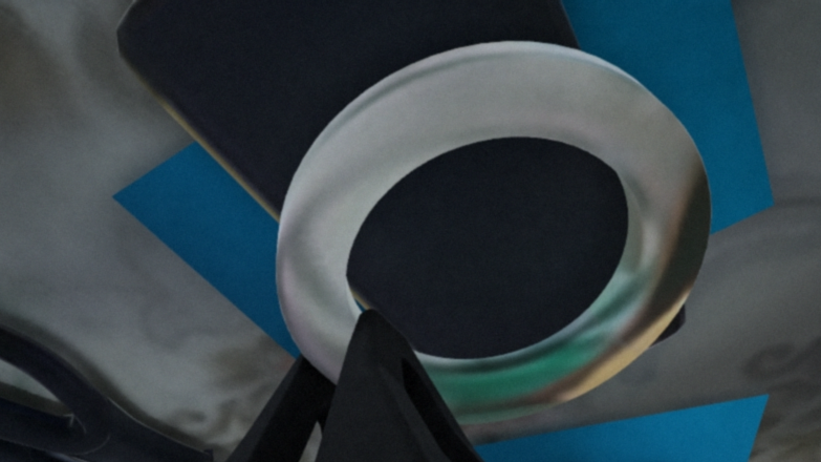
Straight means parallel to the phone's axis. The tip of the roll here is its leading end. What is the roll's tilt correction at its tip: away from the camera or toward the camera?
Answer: The tip needs 3.7° toward the camera.
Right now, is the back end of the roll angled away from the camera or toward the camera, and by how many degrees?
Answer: Toward the camera, 3.7 degrees
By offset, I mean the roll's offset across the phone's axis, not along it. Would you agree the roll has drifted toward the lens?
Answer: Yes
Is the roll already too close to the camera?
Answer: Yes
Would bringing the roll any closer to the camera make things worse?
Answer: Yes
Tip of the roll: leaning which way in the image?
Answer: Left
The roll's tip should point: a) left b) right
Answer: b
